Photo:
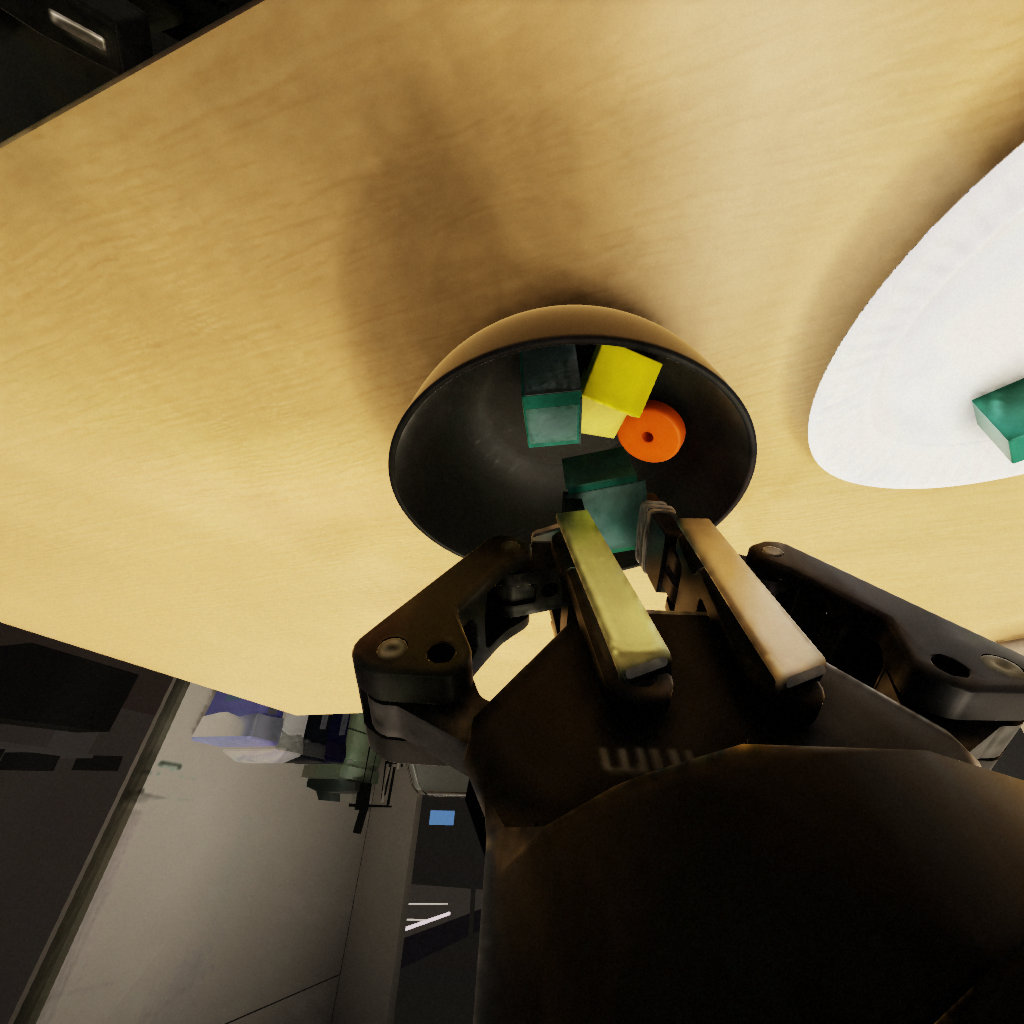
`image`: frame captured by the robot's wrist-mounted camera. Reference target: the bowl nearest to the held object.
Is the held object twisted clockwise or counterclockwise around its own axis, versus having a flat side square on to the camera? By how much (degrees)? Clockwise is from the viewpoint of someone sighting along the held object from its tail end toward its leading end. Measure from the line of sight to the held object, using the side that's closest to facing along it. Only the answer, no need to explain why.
Clockwise, 5.9 deg
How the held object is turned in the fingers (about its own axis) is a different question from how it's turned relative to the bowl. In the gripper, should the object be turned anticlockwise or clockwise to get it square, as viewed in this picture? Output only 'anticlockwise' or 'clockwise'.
clockwise
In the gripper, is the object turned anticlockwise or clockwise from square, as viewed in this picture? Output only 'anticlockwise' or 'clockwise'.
anticlockwise
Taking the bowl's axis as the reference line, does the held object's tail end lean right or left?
Right
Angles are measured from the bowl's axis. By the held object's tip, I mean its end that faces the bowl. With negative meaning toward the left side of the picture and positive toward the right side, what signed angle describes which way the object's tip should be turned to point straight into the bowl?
+3.1°
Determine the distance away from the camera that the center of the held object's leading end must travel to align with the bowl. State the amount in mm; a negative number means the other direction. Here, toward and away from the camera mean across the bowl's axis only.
18.1
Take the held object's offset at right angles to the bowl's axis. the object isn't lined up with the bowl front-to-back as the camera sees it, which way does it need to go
back, away from the camera
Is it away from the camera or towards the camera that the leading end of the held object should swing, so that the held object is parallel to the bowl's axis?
Towards
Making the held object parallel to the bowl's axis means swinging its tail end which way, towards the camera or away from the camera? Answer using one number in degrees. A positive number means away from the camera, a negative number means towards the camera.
23.9
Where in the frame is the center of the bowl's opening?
(565, 496)
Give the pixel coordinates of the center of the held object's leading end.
(597, 487)
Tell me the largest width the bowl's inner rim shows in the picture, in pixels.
355 px
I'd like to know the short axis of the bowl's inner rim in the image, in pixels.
229 px
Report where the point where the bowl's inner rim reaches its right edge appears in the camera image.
(745, 480)
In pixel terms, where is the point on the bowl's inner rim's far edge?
(575, 575)
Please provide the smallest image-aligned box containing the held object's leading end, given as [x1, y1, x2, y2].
[561, 445, 631, 525]
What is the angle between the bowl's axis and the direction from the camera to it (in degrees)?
51.7 deg
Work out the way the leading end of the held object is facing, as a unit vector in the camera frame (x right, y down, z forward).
[0.05, -0.49, 0.87]
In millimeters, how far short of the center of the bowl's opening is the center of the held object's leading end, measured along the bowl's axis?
11.0 mm
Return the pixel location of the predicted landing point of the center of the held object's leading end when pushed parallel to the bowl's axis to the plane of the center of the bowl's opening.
(595, 468)
